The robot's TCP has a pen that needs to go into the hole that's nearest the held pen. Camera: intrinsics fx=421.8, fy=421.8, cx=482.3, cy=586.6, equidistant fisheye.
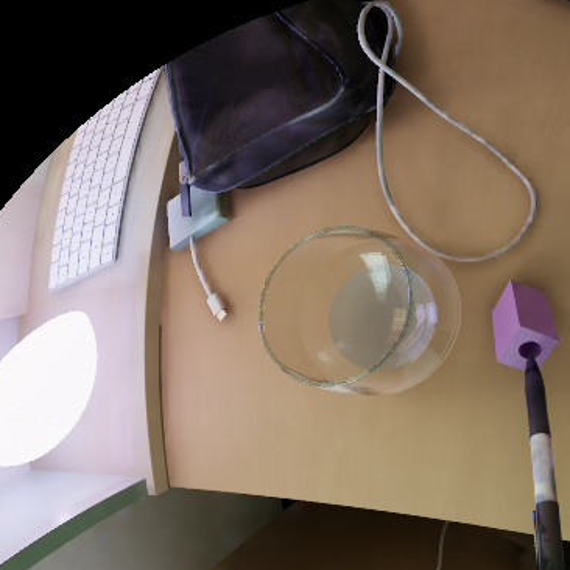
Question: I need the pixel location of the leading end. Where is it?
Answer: (530, 353)

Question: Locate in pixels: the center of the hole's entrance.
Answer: (530, 350)

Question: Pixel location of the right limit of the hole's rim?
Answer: (541, 348)

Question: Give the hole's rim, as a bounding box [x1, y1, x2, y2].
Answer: [518, 341, 541, 359]

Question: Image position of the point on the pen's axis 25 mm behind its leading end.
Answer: (535, 392)

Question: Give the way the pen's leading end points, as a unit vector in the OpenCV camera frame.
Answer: [-0.04, -0.98, 0.17]

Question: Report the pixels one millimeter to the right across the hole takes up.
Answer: 2.0

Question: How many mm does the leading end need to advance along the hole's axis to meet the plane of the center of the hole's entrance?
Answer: 2 mm

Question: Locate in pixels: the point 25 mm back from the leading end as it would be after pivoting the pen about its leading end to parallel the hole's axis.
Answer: (536, 385)

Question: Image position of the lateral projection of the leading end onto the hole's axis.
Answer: (530, 352)

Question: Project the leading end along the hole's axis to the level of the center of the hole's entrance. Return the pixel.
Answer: (529, 350)

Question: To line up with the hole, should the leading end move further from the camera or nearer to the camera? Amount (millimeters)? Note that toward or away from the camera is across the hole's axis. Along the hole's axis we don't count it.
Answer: 0 mm

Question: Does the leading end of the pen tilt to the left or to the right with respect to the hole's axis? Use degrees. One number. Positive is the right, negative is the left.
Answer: 2

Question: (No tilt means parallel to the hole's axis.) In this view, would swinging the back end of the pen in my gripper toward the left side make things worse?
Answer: Yes

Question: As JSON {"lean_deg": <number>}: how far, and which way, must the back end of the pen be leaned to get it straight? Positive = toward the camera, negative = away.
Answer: {"lean_deg": 11}

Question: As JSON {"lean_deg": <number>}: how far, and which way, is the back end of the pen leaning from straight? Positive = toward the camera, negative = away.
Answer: {"lean_deg": -11}
